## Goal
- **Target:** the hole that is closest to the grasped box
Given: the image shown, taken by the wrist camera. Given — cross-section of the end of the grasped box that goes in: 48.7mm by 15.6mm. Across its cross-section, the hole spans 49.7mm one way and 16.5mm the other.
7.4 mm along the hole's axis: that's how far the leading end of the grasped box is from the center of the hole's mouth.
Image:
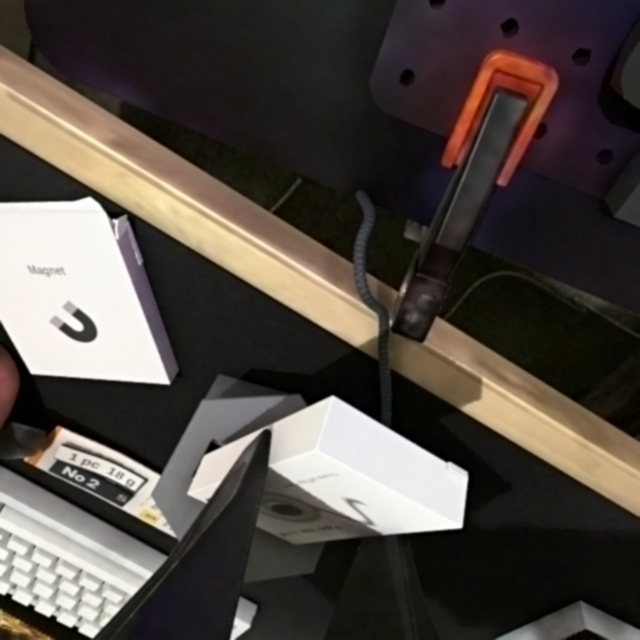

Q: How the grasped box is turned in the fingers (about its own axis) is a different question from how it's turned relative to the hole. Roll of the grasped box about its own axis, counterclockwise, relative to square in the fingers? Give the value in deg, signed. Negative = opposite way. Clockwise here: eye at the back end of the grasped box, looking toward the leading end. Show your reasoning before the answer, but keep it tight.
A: Across its leading end, its midline runs from [242, 521] to [256, 482]
Square in the fingers, that would run from [242, 520] to [257, 482]
So it's rolled about 2° counterclockwise
Final answer: 2
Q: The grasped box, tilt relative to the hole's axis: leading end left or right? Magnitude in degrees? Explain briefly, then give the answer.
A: Leading end at [250, 501]
50 mm back along its center line: [321, 482]
If it were straight, that would be at [271, 510]
The difference has a component of 52.1 px right
At about 3.2 px/mm, that's 52.1 / 3.2 = 16.3 mm
Its back end leans asin(16.3 / 50) = 19° that way, so its leading end points left
Final answer: left, 19°
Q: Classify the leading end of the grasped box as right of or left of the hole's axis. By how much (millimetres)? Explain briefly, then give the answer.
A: Leading end at [250, 501], hole at [257, 484]
Gap along the axis ≈ 7.4 mm
Pushed straight in, it lands at [247, 500]
Its miss has a component of 9.0 px left
Scale that way ≈ 2.49 px/mm
Offset = 9.0 / 2.49 = 3.6 mm
Final answer: left, 3.6 mm
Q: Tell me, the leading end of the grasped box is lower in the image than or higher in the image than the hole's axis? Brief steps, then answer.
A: Leading end at [250, 501], hole at [257, 484]
Gap along the axis ≈ 7.4 mm
Pushed straight in, it lands at [247, 500]
Its miss has a component of 15.5 px down in the image
Scale that way ≈ 2.62 px/mm
Offset = 15.5 / 2.62 = 5.9 mm
Final answer: lower
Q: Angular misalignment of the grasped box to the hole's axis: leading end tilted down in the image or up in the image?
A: down
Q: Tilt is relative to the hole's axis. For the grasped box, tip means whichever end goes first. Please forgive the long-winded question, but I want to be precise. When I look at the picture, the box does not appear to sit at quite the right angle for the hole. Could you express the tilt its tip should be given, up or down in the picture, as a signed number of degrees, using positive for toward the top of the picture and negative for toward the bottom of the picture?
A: +9°
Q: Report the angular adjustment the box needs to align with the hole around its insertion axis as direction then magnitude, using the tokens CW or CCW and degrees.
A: CW 2
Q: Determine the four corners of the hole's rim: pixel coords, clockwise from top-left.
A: [211, 438], [319, 491], [302, 530], [191, 476]
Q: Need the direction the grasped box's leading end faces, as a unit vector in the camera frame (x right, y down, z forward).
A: [-0.55, 0.38, 0.75]
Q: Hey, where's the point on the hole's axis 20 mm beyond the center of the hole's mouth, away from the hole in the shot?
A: [264, 485]
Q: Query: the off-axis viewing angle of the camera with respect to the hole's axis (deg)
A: 8°
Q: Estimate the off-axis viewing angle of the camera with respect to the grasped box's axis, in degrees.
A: 27°
